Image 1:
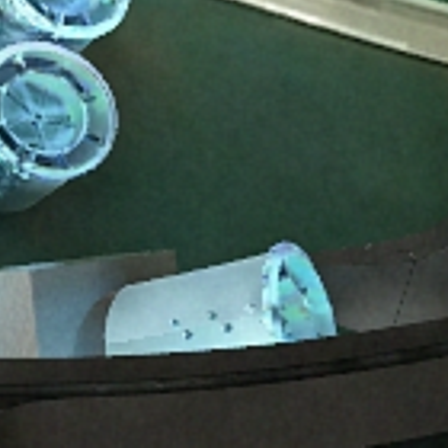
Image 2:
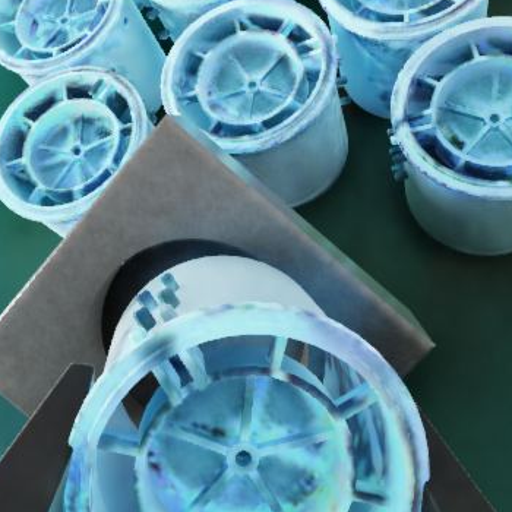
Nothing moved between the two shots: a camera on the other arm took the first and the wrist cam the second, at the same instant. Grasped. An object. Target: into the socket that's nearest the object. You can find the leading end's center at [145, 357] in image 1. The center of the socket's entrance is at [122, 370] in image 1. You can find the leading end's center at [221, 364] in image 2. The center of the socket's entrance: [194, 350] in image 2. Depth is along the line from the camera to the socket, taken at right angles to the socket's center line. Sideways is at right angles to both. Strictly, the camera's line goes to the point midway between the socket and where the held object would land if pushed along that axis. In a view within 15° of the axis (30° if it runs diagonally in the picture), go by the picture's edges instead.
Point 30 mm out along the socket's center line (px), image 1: [206, 366]
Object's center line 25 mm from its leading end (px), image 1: [217, 343]
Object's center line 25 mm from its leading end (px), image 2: [231, 408]
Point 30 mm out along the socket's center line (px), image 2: [175, 401]
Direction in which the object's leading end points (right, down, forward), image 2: [-0.08, -0.11, 0.99]
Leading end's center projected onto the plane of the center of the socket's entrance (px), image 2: [223, 357]
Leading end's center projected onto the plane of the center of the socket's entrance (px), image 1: [132, 357]
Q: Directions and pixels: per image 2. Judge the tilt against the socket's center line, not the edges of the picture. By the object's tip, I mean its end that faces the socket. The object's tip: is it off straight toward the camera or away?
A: Away, by 3°.
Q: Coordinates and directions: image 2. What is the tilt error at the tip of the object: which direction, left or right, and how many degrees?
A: Left, 9°
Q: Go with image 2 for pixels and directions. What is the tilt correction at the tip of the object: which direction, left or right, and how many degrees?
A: Right, 9°
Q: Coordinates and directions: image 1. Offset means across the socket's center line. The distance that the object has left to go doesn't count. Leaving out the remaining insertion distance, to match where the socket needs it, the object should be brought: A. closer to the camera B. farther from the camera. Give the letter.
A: A
